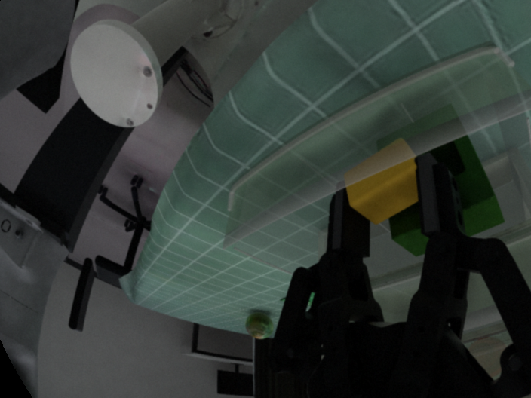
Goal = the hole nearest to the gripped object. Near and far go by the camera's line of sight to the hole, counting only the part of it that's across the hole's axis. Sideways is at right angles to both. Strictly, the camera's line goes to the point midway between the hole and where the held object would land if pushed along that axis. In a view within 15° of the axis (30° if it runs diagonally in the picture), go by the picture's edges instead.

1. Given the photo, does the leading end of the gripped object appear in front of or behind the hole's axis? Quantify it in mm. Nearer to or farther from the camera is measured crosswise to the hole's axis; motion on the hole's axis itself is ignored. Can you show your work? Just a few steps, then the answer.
Leading end at [399, 193], hole at [428, 168]
Gap along the axis ≈ 4.4 mm
Pushed straight in, it lands at [403, 197]
Its miss has a component of 5.7 px toward the viewer
Scale that way ≈ 1.42 px/mm
Offset = 5.7 / 1.42 = 4.0 mm
Answer: In front, 4.0 mm
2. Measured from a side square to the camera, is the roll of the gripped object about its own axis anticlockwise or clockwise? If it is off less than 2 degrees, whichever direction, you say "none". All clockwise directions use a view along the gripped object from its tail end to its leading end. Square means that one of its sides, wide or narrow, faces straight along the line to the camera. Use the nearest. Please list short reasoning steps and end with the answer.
Across its leading end, its midline runs from [371, 210] to [428, 176]
Square to the camera, that would run from [375, 217] to [423, 169]
So it's rolled about 19° clockwise
Answer: Clockwise
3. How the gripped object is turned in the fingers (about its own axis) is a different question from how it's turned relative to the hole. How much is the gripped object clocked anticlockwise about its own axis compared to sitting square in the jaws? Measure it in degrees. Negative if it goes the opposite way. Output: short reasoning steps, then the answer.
Across its leading end, its midline runs from [371, 210] to [428, 176]
Square in the fingers, that would run from [370, 201] to [430, 185]
So it's rolled about 19° anticlockwise
Answer: +19
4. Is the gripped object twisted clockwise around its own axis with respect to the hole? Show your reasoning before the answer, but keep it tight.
Across its leading end, its midline runs from [371, 210] to [428, 176]
Matched to the hole, that would run from [370, 206] to [430, 180]
So it's rolled about 8° anticlockwise
Answer: No
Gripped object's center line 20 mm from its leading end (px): [379, 174]
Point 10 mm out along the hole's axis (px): [421, 158]
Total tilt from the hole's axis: 1 degree
